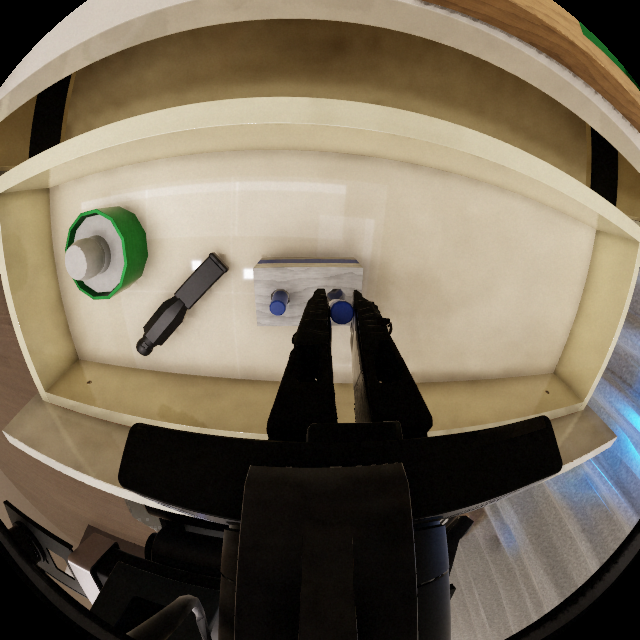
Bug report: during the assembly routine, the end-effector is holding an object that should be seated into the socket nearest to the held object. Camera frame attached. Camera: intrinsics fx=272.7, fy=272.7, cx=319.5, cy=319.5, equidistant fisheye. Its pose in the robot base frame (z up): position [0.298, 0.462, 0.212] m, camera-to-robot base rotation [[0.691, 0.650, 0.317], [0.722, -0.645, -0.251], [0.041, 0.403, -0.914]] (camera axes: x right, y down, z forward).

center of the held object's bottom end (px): (335, 307)
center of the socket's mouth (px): (336, 297)
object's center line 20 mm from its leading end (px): (338, 309)
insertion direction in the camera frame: [-0.04, -0.40, 0.91]
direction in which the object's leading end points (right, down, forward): [0.00, -0.09, 1.00]
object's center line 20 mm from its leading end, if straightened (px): (339, 323)
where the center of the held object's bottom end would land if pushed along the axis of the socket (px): (332, 296)
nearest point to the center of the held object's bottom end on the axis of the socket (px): (339, 308)

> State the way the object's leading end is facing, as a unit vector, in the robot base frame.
[0.26, -0.19, -0.95]

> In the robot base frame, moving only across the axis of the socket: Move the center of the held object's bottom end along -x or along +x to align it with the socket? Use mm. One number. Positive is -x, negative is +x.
-1.7

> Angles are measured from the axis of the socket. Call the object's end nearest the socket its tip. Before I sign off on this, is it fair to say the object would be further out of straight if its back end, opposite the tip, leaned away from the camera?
No

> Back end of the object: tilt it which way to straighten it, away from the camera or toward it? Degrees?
Away from the camera, 18.8°

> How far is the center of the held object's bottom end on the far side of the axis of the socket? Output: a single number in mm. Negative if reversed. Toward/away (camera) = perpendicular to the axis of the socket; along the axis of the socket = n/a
-1.0

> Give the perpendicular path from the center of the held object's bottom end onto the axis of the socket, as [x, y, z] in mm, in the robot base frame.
[1.7, 1.0, 0.0]
